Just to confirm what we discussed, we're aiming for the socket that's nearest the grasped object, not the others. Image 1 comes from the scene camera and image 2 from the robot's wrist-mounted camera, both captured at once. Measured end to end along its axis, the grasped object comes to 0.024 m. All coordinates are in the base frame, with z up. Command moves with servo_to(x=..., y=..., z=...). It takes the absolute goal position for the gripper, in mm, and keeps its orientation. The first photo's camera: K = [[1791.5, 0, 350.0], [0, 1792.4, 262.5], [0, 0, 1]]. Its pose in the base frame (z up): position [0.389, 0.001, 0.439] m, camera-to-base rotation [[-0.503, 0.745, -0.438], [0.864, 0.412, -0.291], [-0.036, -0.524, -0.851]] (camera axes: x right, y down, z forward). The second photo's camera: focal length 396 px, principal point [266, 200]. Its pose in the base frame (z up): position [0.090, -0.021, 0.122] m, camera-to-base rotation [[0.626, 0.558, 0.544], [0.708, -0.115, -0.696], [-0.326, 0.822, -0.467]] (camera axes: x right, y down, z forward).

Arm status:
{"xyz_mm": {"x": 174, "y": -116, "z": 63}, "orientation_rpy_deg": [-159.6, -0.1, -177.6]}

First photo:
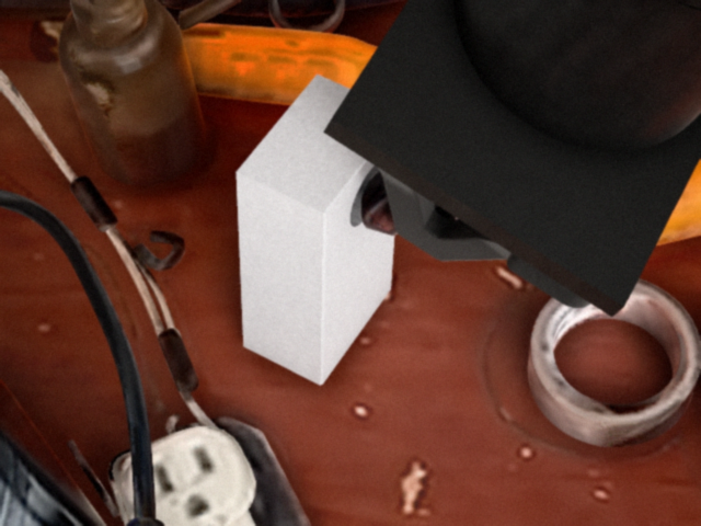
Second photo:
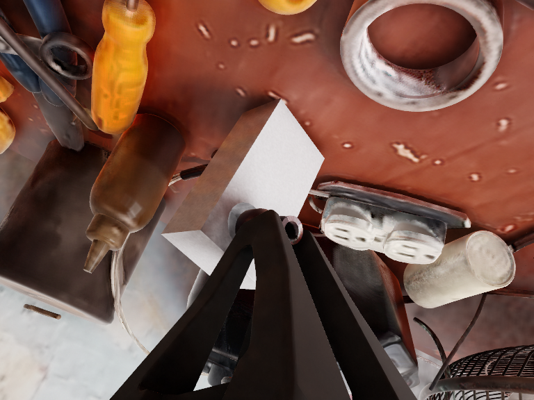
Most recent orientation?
[-159.6, -0.1, -177.6]

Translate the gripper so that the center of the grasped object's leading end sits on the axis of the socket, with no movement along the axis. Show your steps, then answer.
Now at {"x": 174, "y": -116, "z": 63}
Move by {"x": -1, "y": 0, "z": -1}
x: 174 - 1 = 173
y: -116 + 0 = -116
z: 63 - 1 = 62
Final answer: servo_to(x=173, y=-116, z=62)

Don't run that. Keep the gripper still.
servo_to(x=174, y=-116, z=63)
